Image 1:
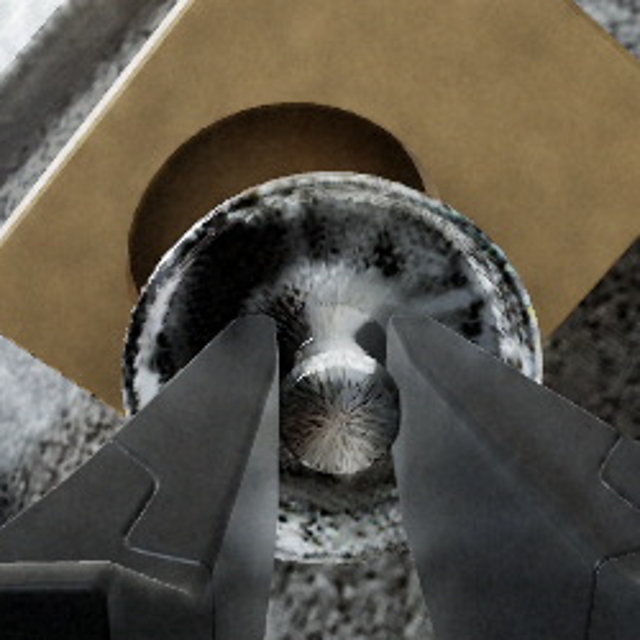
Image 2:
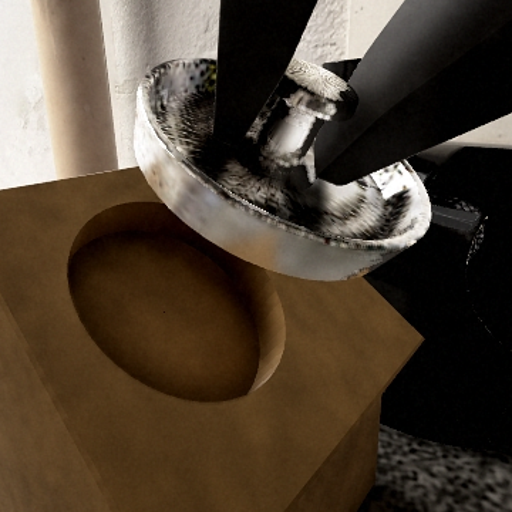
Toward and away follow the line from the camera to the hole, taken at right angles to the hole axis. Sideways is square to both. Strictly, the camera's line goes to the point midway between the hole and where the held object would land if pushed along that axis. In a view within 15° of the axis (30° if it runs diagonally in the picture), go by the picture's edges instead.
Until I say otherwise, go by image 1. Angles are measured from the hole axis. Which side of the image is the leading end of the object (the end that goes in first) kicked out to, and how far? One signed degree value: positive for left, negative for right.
-5°
